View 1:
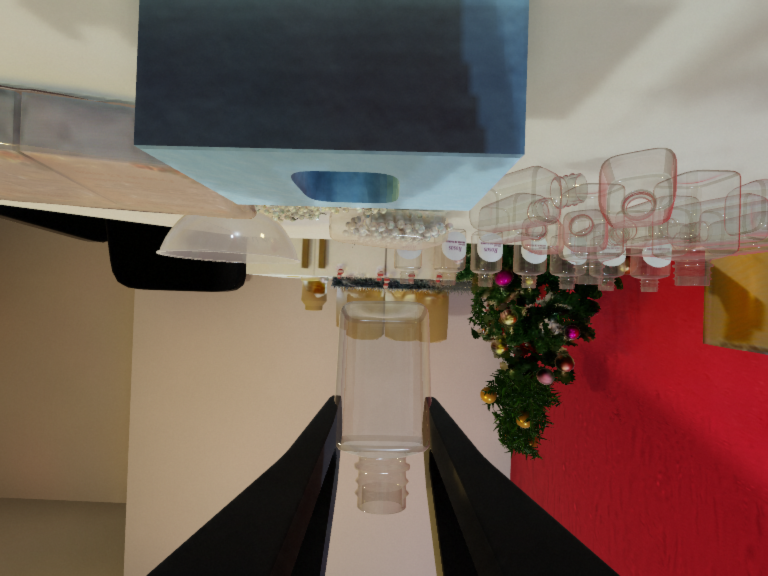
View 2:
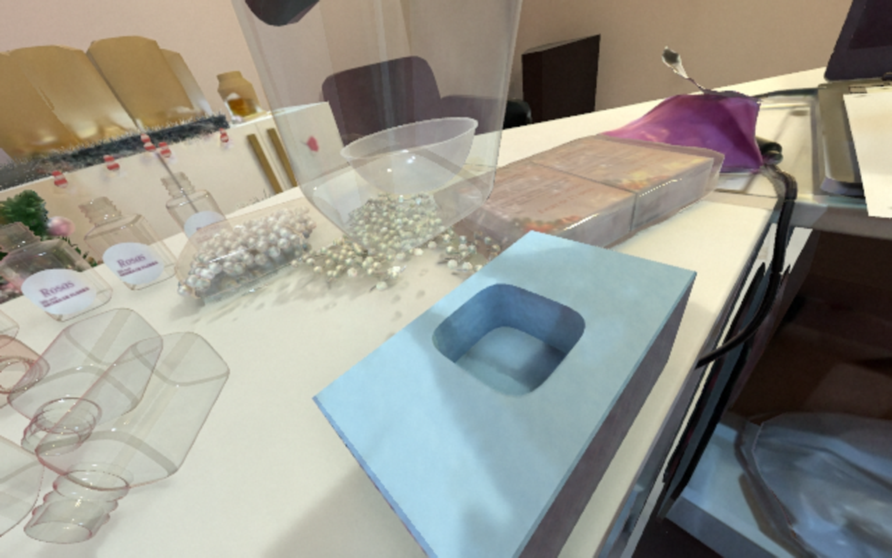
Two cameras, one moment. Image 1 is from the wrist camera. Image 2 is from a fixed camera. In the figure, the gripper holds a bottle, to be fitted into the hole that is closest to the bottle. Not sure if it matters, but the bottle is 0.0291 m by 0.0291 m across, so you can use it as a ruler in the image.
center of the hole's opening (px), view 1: [349, 189]
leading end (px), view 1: [384, 309]
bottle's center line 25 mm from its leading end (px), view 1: [383, 384]
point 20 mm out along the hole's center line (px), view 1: [346, 253]
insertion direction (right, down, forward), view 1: [0.03, -1.00, 0.01]
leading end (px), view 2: [398, 197]
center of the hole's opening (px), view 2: [506, 329]
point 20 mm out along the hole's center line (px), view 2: [499, 262]
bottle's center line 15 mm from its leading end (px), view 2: [390, 115]
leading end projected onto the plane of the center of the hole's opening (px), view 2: [437, 335]
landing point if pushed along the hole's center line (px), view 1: [388, 201]
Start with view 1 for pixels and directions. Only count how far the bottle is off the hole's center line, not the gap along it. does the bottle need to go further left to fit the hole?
yes
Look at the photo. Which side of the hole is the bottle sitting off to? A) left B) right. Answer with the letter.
B
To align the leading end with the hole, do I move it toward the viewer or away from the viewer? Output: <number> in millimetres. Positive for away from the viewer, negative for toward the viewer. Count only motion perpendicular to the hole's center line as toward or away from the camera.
-11.9
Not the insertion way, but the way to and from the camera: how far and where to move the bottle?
11.9 mm closer to the camera
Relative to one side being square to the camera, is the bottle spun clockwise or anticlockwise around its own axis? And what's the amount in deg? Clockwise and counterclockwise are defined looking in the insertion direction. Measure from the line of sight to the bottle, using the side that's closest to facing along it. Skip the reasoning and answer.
0°
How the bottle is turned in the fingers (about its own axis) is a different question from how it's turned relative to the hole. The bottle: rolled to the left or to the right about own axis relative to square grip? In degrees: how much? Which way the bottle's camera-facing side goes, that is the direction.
1° left
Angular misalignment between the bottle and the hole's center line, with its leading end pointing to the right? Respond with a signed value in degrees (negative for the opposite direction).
0
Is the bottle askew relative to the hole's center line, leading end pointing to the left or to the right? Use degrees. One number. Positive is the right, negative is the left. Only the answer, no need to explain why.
0
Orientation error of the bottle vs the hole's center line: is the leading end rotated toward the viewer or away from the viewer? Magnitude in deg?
18° away
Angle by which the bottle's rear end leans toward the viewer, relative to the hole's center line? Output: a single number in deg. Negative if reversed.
18
